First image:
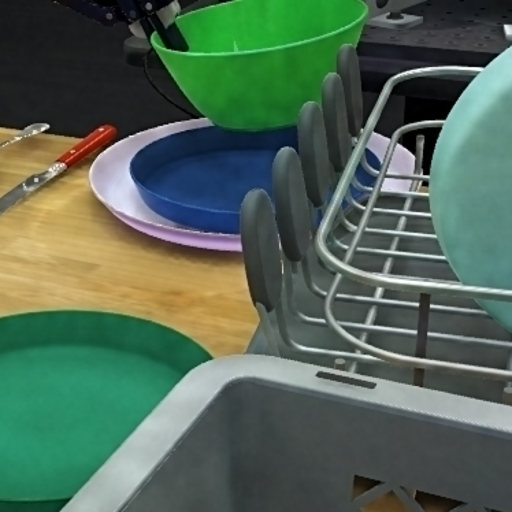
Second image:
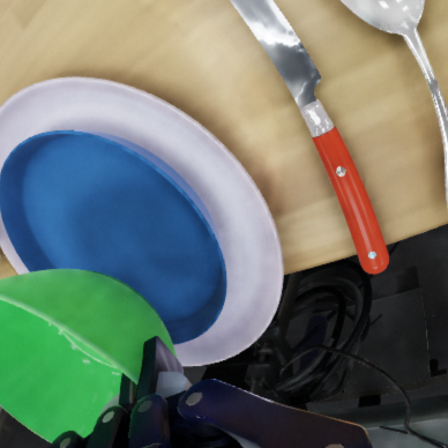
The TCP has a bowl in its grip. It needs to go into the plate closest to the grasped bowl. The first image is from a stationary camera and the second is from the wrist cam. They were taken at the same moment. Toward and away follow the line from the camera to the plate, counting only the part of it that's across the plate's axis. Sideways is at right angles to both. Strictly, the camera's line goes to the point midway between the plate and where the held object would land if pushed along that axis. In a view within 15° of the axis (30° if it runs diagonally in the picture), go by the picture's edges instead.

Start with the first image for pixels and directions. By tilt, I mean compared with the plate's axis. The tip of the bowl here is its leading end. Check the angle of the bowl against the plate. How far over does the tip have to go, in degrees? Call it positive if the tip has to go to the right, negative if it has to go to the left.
-7°

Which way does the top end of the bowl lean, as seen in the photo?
Left

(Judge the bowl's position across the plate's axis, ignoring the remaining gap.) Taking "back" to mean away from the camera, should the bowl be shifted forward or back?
forward

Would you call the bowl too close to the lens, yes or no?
No
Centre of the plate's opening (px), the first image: x=254, y=164
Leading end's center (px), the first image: x=268, y=111
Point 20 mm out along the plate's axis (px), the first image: x=255, y=139
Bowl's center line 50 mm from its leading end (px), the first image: x=260, y=47
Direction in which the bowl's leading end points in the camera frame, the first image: [0.16, 0.90, 0.41]
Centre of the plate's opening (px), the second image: x=95, y=257
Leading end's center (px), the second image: x=106, y=322
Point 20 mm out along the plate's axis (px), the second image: x=79, y=275
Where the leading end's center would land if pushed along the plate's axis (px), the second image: x=127, y=292
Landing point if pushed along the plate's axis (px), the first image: x=267, y=149

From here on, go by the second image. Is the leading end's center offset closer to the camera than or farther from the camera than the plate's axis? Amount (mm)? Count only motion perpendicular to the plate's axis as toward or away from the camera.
Farther, 10.5 mm

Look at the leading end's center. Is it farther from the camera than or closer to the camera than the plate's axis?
Farther

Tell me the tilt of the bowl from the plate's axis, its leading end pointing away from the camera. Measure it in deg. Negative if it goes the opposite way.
7

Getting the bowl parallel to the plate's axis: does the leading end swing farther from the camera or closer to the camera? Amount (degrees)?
Closer, 7°
